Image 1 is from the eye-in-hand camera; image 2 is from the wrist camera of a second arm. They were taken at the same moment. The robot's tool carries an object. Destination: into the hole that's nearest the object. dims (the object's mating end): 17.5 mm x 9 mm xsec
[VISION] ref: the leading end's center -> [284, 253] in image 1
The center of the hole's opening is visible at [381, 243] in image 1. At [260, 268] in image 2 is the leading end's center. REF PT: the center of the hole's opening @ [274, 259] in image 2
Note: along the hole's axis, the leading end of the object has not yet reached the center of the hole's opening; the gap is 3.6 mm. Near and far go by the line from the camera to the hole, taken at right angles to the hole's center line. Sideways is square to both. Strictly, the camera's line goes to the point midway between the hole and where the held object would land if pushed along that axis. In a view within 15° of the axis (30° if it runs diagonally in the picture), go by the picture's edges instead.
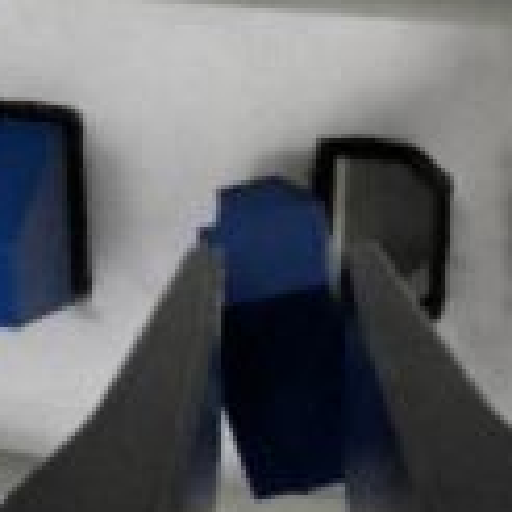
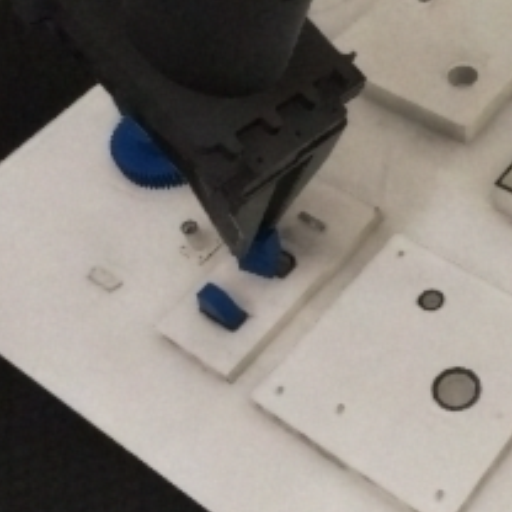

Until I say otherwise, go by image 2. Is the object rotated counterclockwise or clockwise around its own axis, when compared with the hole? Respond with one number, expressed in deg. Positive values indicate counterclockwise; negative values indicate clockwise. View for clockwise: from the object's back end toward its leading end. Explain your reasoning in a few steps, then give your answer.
Across its leading end, its midline runs from [244, 263] to [276, 273]
Matched to the hole, that would run from [247, 260] to [273, 276]
So it's rolled about 16° counterclockwise
Answer: 16

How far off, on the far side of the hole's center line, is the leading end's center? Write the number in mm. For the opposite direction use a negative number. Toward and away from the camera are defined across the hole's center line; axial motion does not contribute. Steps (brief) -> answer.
Image 2: leading end at [260, 268], hole at [274, 259]
Image 1: leading end at [284, 253], hole at [381, 243]
Let g be the gap along the axis, d the offset away from image 2's camera, and s the offset to the right in image 2
s ≈ -8.1 mm
In image 2 it looks -1.0 mm out along the axis: 0.65 g + 0.76 d + 0.01 s = -1.0
In image 1 it looks 3.4 mm out along the axis: 0.51 g - 0.83 d + 0.25 s = 3.4
Solving: g = 3.6 mm, d = -4.3 mm
Answer: -4.3

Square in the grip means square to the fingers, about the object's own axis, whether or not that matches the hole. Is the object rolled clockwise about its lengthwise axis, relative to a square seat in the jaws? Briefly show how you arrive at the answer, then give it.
Across its leading end, its midline runs from [244, 263] to [276, 273]
Square in the fingers, that would run from [247, 260] to [273, 276]
So it's rolled about 15° counterclockwise
Answer: no

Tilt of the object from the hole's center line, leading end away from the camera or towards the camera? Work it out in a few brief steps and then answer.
Leading end at [260, 268]
10 mm back along its center line: [256, 253]
If it were straight, that would be at [253, 256]
The difference has a component of 1.6 px away from the camera
At about 1.63 px/mm, that's 1.6 / 1.63 = 1.0 mm
Its back end leans asin(1.0 / 10) = 6° that way, so its leading end points towards the camera
Answer: towards

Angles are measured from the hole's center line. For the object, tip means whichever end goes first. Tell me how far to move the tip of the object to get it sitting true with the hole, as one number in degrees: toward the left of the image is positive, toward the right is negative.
-10°

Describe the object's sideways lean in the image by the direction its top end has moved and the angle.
Right, 10°
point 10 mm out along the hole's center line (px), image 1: [367, 294]
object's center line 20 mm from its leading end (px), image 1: [289, 365]
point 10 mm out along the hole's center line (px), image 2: [268, 247]
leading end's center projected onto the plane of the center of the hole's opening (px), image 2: [262, 272]
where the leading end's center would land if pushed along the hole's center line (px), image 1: [291, 236]

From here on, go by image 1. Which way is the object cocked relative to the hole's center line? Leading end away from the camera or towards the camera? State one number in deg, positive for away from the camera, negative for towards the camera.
3
